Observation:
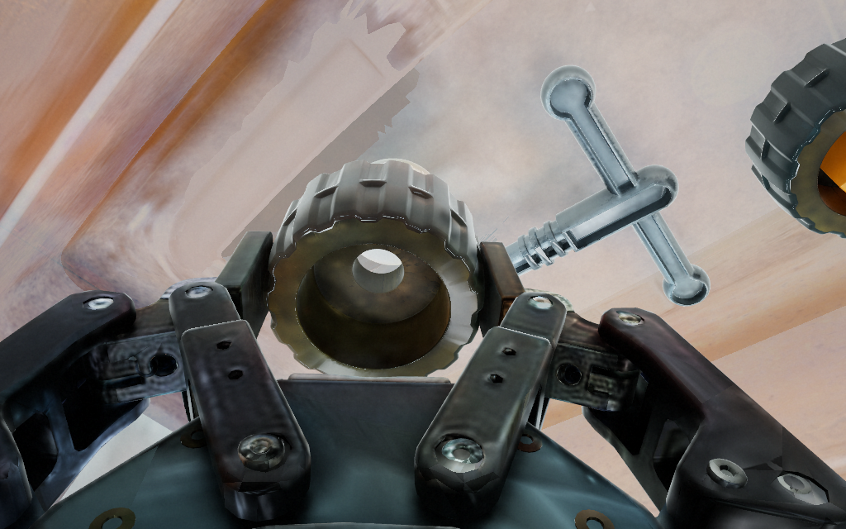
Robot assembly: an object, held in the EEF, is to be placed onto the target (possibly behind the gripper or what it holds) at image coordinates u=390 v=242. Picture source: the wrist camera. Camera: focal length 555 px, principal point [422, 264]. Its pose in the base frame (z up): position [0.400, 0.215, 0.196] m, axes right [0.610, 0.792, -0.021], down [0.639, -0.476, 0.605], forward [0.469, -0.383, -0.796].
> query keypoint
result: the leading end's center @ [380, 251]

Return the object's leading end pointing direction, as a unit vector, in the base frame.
[0.07, -0.08, -0.99]

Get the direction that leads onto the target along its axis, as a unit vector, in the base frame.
[0.00, 0.00, -1.00]

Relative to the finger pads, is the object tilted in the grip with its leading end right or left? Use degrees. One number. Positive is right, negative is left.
2.4

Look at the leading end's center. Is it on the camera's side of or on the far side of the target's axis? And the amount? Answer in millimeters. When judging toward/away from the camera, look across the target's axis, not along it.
0 mm

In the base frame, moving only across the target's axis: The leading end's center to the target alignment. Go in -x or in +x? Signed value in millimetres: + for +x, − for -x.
2

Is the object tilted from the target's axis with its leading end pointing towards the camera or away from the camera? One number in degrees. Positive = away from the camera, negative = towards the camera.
6.1

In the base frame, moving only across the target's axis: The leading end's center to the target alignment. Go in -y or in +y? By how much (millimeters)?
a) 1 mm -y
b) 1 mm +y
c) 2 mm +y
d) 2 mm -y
c
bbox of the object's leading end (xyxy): [281, 158, 478, 328]
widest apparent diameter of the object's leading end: 197 px
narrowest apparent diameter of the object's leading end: 170 px
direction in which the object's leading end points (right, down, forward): [0.00, -0.52, 0.85]
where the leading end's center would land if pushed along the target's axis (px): [382, 241]
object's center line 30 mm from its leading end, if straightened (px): [371, 316]
